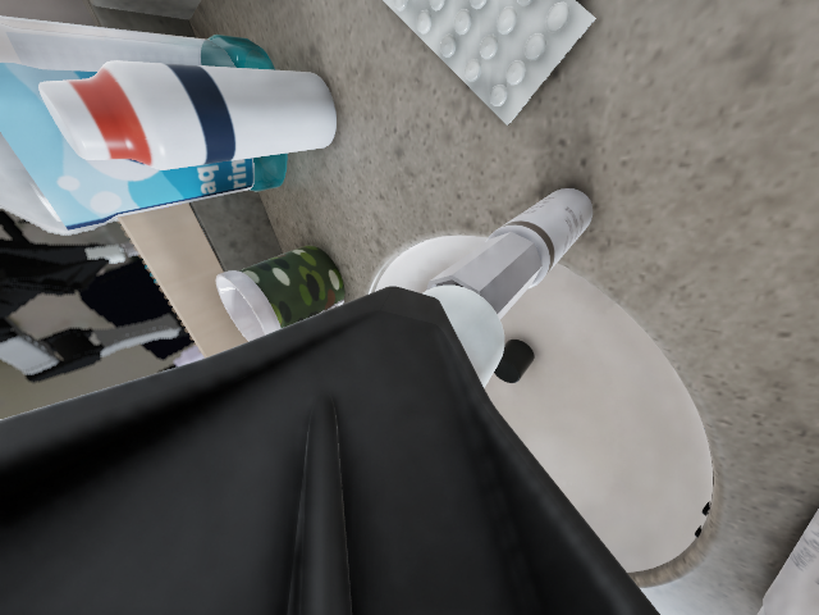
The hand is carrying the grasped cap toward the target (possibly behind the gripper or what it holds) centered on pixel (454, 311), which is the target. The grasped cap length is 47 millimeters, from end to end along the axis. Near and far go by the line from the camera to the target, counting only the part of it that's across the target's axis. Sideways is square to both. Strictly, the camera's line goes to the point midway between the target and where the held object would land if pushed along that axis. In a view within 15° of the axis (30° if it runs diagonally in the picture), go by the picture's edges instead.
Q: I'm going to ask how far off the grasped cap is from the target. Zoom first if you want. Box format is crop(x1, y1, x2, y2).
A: crop(390, 230, 570, 410)
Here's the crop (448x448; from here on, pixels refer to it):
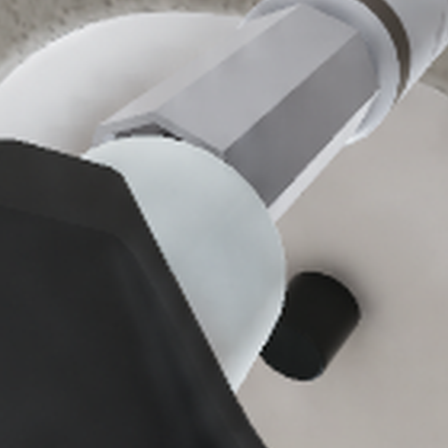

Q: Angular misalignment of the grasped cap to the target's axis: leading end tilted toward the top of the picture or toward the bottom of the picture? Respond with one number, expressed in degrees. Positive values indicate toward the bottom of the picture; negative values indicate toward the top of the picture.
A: 0

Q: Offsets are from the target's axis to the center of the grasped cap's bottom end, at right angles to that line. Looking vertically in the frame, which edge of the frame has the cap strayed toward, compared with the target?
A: The bottom edge

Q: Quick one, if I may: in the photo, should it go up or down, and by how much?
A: Up, 4.8 mm

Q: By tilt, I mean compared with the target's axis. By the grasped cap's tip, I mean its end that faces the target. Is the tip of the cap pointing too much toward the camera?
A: No

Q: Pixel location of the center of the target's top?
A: [160, 201]

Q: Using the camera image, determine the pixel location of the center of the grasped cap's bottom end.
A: [165, 250]

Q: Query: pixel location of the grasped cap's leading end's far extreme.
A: [96, 311]

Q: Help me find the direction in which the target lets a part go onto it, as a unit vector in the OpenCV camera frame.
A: [0.62, -0.46, 0.63]

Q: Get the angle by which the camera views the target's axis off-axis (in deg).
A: 44°

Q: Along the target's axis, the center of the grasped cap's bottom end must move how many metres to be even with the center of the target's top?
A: 0.0053 m

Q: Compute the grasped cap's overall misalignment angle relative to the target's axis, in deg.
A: 12°
